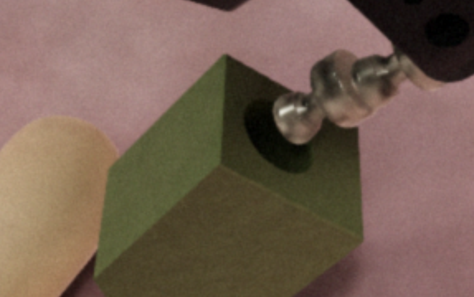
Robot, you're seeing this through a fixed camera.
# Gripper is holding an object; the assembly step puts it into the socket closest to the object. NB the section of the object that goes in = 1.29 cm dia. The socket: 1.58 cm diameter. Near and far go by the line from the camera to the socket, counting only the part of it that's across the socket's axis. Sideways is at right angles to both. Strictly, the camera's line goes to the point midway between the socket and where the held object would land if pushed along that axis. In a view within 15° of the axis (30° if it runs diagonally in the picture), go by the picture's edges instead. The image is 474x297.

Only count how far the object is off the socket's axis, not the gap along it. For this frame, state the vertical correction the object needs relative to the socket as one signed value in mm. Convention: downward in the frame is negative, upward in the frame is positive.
-0.8 mm

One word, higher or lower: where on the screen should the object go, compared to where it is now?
lower

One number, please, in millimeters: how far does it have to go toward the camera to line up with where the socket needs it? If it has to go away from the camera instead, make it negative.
+1.6 mm

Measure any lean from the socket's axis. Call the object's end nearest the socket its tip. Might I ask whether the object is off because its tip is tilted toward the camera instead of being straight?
Yes

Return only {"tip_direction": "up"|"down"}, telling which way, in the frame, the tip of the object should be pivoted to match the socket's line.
{"tip_direction": "down"}

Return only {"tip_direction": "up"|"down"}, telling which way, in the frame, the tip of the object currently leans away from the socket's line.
{"tip_direction": "up"}

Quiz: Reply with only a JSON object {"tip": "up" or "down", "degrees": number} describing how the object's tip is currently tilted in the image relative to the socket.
{"tip": "up", "degrees": 10}
